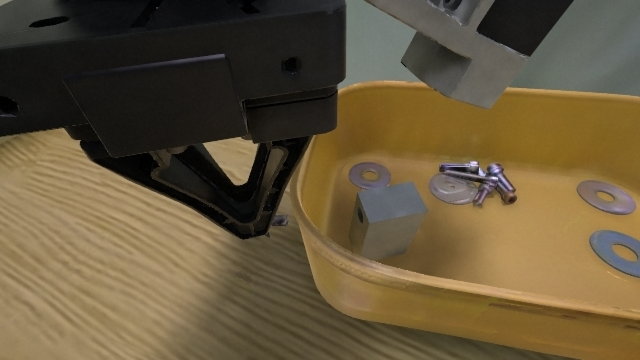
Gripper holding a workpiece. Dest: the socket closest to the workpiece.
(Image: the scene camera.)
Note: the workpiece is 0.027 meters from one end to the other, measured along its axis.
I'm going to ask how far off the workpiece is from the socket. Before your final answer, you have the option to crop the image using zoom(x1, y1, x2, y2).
zoom(250, 120, 400, 270)
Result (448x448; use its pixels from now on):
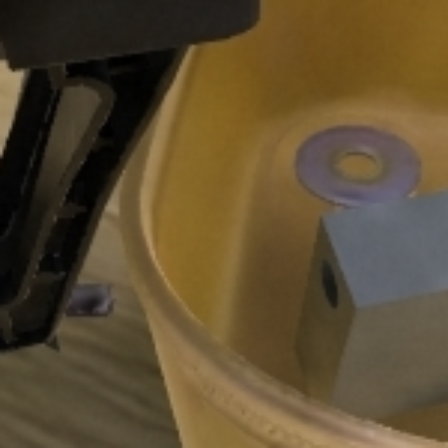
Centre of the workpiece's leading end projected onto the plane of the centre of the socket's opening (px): x=322, y=259
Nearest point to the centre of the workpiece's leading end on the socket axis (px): x=118, y=325
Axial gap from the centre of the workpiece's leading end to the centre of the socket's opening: 36.1 mm
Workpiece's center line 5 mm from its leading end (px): x=83, y=301
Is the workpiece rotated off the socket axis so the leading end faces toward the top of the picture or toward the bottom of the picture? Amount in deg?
Down, 8 degrees
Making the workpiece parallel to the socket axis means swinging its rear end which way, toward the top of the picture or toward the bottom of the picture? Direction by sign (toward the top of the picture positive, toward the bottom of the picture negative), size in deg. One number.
-8
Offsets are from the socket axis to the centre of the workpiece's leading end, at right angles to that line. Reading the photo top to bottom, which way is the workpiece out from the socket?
Toward the top
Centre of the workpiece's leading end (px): x=113, y=299
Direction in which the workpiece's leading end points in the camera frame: [0.95, -0.01, 0.30]
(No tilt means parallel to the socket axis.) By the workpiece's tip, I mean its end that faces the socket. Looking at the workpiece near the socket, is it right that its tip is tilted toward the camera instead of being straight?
No
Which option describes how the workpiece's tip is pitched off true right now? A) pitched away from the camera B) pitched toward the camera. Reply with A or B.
A
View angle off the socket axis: 75 degrees
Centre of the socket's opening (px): x=329, y=283
